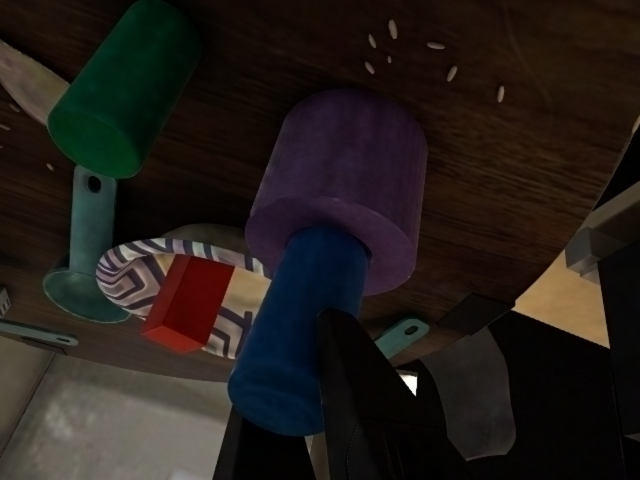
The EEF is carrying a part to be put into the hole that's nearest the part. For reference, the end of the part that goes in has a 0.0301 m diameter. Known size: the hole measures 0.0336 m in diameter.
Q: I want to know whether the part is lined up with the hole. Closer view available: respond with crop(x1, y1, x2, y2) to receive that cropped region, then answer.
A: crop(170, 130, 490, 450)
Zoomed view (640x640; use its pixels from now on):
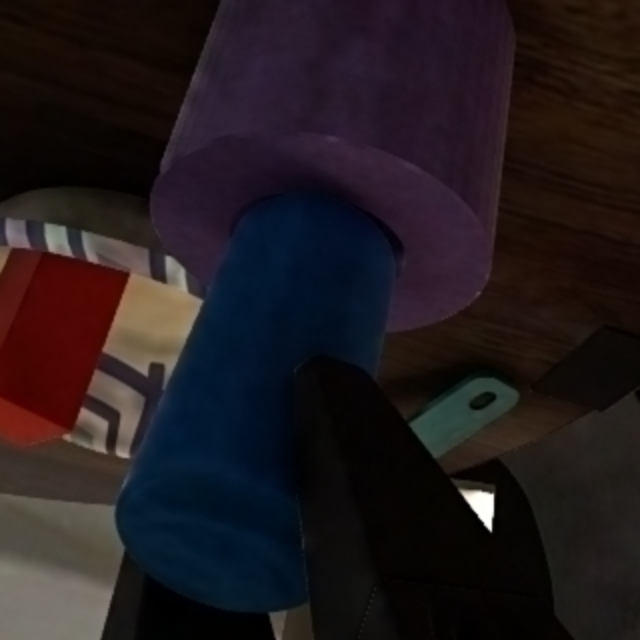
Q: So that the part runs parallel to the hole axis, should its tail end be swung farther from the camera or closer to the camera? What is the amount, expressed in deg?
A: 20° farther
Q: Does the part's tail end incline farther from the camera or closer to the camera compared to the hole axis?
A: closer
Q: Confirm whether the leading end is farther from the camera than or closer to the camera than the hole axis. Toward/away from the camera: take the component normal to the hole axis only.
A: closer
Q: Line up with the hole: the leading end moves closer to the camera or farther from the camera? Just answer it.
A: farther
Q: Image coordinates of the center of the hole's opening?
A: [316, 247]
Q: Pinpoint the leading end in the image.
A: [312, 260]
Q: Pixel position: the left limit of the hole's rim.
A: [228, 227]
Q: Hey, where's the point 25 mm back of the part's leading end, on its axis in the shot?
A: [283, 356]
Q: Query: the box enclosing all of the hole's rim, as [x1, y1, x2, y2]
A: [228, 193, 405, 295]
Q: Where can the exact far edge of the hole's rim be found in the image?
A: [305, 291]
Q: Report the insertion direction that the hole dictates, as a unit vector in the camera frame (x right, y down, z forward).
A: [0.20, -0.80, 0.56]
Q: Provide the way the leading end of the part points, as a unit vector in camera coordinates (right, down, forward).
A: [0.19, -0.57, 0.80]
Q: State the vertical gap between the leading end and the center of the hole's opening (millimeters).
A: 6.7
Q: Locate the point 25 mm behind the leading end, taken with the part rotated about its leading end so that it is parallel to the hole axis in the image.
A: [282, 388]
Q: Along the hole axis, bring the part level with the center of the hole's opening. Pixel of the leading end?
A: [319, 230]
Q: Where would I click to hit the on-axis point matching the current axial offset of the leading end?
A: [309, 278]
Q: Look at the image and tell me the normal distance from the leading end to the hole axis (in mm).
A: 6.1
